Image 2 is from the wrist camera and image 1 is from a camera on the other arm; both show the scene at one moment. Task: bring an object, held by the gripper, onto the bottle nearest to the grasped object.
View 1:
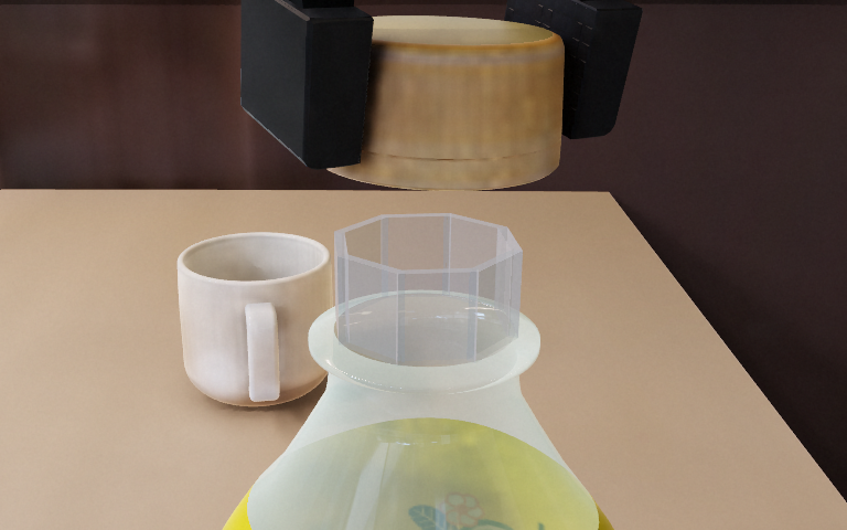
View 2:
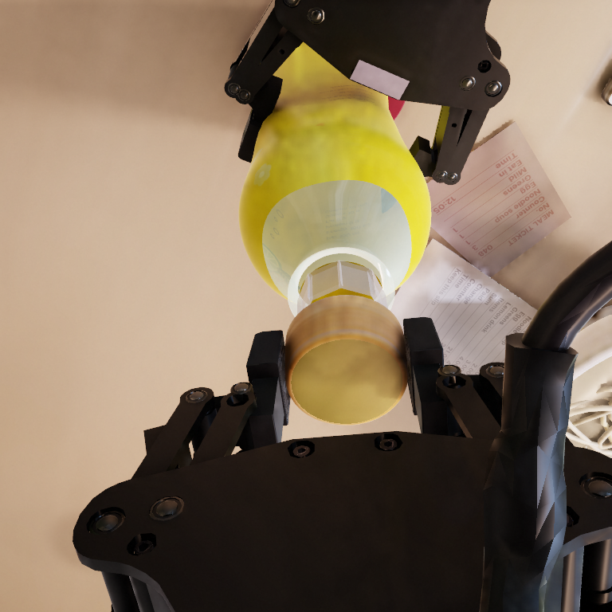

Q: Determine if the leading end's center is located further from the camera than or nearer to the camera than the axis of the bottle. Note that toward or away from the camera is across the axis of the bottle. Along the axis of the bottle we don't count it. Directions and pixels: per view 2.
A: Nearer

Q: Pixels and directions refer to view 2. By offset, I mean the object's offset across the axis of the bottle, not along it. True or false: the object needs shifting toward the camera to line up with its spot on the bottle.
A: False

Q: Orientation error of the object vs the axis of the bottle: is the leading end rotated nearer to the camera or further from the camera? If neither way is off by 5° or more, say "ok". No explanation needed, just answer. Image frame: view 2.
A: ok

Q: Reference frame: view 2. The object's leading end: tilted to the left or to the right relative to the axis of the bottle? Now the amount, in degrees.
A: 1° right

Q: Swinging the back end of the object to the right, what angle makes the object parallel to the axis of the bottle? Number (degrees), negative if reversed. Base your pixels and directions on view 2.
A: 1
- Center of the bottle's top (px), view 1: [426, 240]
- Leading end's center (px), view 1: [435, 158]
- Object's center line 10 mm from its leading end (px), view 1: [438, 80]
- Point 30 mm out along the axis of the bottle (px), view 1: [430, 10]
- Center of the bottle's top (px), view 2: [343, 322]
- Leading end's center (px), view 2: [344, 342]
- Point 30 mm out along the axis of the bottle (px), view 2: [348, 394]
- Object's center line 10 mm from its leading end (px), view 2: [345, 367]
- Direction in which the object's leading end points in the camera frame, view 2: [0.01, -0.57, 0.82]
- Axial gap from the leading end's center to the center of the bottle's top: 11.7 mm
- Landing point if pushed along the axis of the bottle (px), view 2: [342, 317]
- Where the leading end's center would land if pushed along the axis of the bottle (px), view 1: [434, 244]
